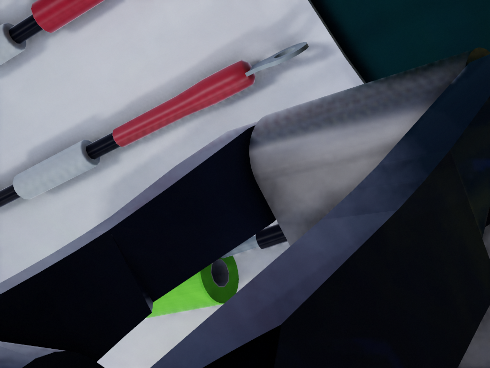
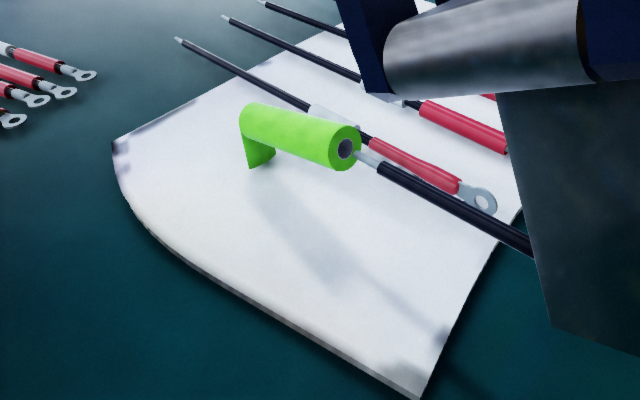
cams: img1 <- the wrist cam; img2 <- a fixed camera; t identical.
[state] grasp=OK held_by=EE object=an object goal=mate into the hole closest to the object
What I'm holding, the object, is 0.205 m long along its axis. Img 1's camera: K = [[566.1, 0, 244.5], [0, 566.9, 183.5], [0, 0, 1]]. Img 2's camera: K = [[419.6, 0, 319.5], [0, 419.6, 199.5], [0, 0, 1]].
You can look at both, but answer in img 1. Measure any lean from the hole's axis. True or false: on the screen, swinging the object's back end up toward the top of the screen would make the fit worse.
True
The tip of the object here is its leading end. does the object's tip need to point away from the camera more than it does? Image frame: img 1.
yes
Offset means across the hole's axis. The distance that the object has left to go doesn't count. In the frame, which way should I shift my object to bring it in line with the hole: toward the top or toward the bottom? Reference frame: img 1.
bottom
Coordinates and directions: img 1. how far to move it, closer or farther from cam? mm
closer, 1 mm
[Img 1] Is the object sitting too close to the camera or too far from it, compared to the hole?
Too far
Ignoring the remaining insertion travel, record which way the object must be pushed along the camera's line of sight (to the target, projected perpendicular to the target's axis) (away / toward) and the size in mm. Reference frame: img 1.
Toward, 1 mm
